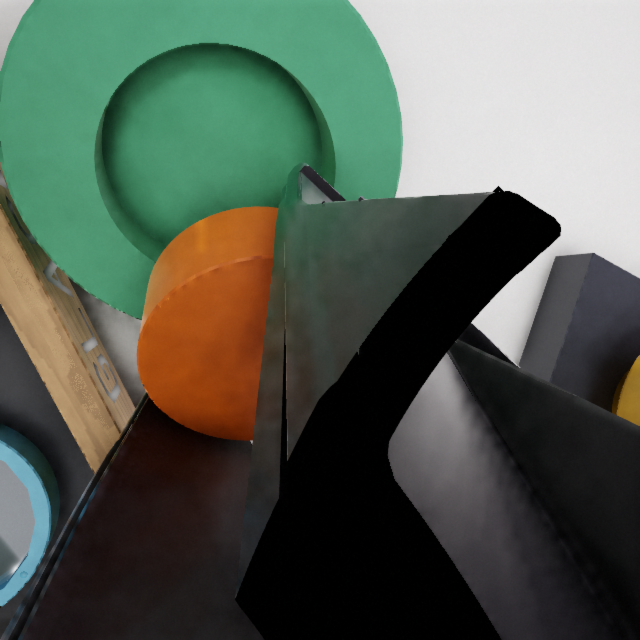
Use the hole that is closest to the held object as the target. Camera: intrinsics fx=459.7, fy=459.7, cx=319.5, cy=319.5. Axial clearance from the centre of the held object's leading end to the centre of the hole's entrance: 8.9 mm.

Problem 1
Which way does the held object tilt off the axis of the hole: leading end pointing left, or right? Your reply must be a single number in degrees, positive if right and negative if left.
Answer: 4

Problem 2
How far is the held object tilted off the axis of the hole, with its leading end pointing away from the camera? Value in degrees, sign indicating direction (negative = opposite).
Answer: -2

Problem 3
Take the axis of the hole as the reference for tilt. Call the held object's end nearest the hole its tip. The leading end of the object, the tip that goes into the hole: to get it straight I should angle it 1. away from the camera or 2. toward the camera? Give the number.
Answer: 1

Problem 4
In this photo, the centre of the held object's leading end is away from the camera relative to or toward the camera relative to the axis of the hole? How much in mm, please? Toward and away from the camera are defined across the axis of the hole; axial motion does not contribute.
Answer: Away, 19.3 mm

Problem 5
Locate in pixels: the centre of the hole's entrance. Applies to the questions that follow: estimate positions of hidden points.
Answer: x=223, y=178

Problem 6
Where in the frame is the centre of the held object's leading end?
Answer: x=258, y=304

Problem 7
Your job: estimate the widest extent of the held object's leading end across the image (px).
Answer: 213 px

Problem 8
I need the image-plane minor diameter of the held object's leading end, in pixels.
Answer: 172 px

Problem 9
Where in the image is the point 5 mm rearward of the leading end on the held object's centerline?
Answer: x=260, y=321

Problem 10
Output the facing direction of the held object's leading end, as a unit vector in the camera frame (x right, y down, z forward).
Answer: [-0.19, -0.61, 0.77]

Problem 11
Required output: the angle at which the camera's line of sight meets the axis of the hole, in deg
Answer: 19 degrees

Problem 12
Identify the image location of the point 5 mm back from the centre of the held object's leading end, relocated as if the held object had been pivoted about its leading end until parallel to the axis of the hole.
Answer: x=262, y=320

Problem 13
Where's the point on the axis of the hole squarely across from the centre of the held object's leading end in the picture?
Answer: x=228, y=198

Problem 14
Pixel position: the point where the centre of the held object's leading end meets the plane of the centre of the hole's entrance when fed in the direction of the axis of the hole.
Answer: x=251, y=278
